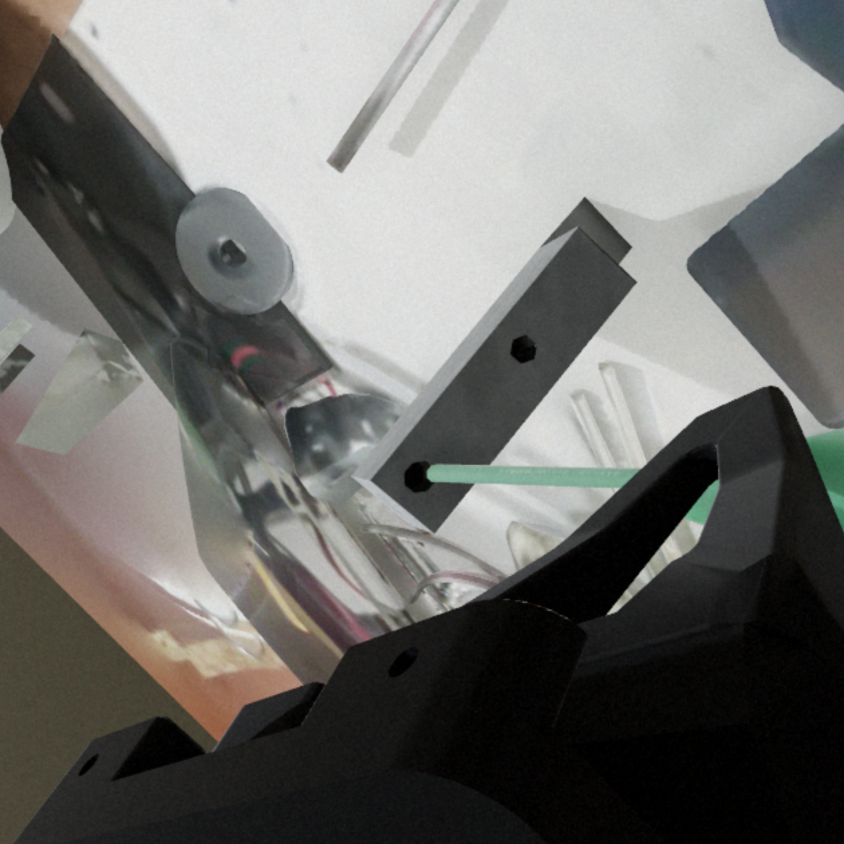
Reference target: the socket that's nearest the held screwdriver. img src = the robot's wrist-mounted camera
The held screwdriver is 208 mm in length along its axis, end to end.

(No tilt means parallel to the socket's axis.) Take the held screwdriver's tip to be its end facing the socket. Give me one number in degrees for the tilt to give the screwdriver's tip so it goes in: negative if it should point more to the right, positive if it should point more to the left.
-8°

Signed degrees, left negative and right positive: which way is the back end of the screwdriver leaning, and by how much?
+8°

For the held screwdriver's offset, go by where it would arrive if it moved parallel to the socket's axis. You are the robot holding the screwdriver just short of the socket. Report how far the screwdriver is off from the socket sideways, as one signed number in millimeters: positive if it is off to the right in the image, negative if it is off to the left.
+0.7 mm

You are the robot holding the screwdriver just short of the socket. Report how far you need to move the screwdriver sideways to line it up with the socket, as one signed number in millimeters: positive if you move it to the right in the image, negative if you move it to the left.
-0.7 mm

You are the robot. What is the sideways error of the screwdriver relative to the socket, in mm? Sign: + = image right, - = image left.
+0.7 mm

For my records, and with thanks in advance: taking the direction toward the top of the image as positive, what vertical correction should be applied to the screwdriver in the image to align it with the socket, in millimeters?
-1.6 mm

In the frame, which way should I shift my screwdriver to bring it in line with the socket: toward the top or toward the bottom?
bottom

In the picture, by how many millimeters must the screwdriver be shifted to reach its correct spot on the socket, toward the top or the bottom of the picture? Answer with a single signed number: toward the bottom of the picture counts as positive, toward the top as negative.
+1.6 mm
